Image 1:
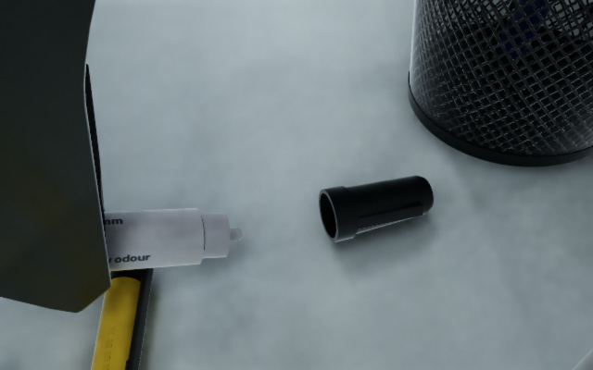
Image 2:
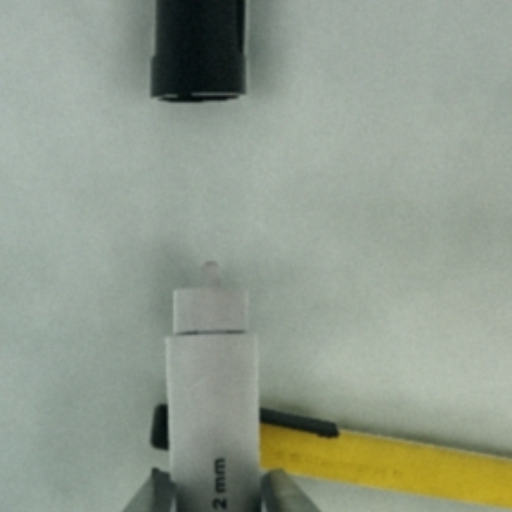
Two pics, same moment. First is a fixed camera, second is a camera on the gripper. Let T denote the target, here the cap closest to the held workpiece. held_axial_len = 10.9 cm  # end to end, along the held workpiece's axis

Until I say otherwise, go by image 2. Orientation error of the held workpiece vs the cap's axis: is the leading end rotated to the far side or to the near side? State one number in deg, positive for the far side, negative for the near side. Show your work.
If it were straight, the held workpiece would be seen about 96° from end-on
It's seen about 82° from end-on
Its rear end leans 96 - 82 = 14° to the near side, so its leading end points to the far side
Final answer: 14

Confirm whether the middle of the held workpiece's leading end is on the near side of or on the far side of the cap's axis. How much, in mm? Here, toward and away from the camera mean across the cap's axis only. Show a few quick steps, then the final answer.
Image 2: leading end at (210, 260), cap at (198, 98)
Image 1: leading end at (242, 233), cap at (327, 215)
Let g be the gap along the axis, d the offset away from image 2's camera, and s the offset to the right in image 2
s ≈ 1.5 mm
In image 2 it looks 26.6 mm out along the axis: 1.0 g + 0.08 d = 26.6
In image 1 it looks -0.4 mm across the axis (down is positive): 0.68 d + 0.73 s = -0.4
Solving: g = 26.8 mm, d = -2.2 mm
Final answer: 2.2 mm to the near side

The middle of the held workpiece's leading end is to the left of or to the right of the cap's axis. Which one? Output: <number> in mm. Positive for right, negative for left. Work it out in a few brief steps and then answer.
Leading end at (210, 260), cap at (198, 98)
Gap along the axis ≈ 26.9 mm
Pushed straight in, it lands at (207, 96)
Its miss has a component of 9.0 px right
Scale that way ≈ 6.02 px/mm
Offset = 9.0 / 6.02 = 1.5 mm
Final answer: 1.5
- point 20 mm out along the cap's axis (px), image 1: (264, 230)
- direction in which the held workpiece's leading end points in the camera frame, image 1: [0.92, -0.02, 0.40]
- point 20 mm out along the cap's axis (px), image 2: (201, 219)
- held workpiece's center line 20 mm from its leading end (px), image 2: (214, 376)
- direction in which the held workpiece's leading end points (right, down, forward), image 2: [-0.03, -1.00, 0.01]
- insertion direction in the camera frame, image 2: [-0.03, -0.97, -0.24]
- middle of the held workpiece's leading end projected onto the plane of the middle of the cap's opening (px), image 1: (329, 213)
